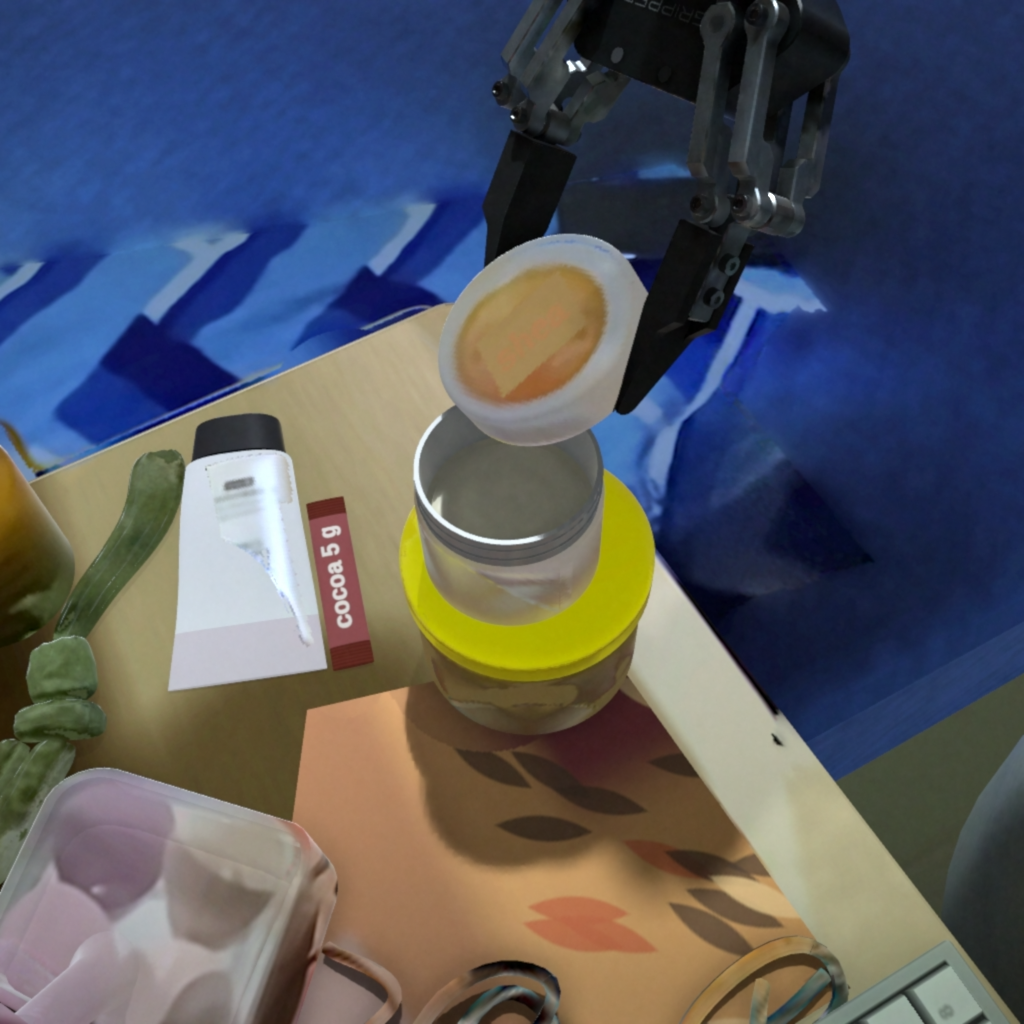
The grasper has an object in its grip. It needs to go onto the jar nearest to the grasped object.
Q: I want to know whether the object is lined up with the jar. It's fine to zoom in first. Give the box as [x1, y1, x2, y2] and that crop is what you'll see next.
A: [370, 240, 780, 650]
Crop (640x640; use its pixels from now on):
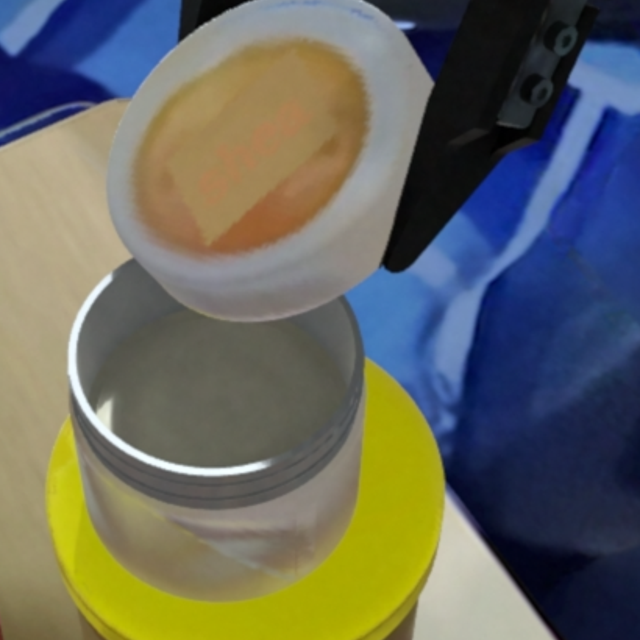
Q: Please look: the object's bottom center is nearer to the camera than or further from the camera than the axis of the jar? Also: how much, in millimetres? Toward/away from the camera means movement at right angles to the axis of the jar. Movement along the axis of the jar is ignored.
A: 26 mm further
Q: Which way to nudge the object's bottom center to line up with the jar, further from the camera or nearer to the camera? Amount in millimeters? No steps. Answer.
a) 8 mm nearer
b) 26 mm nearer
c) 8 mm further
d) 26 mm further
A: b
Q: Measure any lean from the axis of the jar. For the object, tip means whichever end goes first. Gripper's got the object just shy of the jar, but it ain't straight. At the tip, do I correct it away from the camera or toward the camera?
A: Toward
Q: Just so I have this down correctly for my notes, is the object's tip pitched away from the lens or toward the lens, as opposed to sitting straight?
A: Away
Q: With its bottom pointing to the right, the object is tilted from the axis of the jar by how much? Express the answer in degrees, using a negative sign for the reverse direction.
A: 25
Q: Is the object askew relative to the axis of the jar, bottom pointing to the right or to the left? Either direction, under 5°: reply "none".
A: right
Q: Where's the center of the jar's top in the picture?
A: (215, 349)
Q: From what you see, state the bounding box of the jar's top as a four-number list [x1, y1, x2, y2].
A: [68, 235, 362, 475]
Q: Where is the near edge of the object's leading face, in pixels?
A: (297, 315)
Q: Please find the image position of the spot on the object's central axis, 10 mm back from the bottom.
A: (266, 147)
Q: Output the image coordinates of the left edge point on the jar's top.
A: (67, 352)
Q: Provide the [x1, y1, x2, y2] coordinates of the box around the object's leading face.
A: [141, 33, 447, 322]
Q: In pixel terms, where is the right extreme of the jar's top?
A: (363, 347)
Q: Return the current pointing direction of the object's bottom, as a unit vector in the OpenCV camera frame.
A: [0.45, 0.42, 0.79]
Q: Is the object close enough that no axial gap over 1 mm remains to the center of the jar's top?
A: no
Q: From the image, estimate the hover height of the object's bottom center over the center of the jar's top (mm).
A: 25
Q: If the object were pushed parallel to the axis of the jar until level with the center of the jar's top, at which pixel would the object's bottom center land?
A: (286, 252)
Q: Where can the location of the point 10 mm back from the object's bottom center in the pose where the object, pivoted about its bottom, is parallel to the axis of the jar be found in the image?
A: (288, 140)
